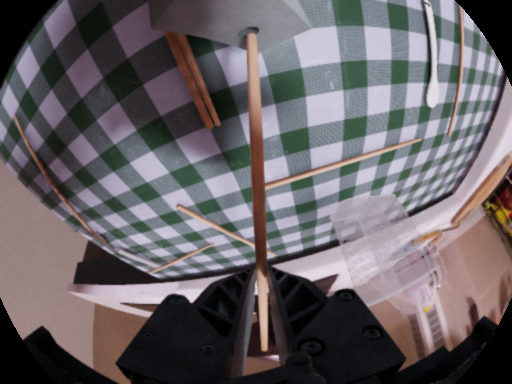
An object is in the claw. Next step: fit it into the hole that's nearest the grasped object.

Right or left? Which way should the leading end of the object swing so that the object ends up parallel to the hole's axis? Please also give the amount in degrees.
14 deg left
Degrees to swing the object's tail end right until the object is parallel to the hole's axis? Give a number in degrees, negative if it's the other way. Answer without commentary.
14
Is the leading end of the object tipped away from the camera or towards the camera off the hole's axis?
Towards
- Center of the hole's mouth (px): (248, 32)
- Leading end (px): (251, 34)
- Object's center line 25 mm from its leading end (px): (253, 86)
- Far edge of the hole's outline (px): (250, 37)
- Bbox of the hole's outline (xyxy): [237, 26, 259, 38]
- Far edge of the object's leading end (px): (252, 36)
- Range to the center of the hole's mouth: 9.4 cm
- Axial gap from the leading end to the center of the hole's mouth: 2.5 mm
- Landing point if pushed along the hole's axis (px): (249, 30)
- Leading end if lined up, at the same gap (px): (250, 36)
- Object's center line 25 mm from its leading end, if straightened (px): (268, 82)
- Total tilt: 15 deg
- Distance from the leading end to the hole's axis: 2.0 mm
